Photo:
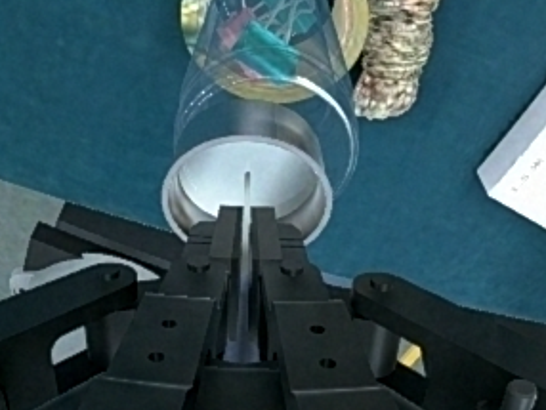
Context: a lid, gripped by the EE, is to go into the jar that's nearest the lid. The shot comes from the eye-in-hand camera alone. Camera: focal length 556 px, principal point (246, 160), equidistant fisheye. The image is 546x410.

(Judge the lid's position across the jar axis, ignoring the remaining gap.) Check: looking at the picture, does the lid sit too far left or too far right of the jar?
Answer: Too far left

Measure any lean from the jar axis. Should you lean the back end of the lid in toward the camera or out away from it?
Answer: toward

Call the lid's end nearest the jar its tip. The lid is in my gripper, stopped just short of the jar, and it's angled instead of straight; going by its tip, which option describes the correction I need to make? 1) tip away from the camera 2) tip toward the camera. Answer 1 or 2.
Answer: 1
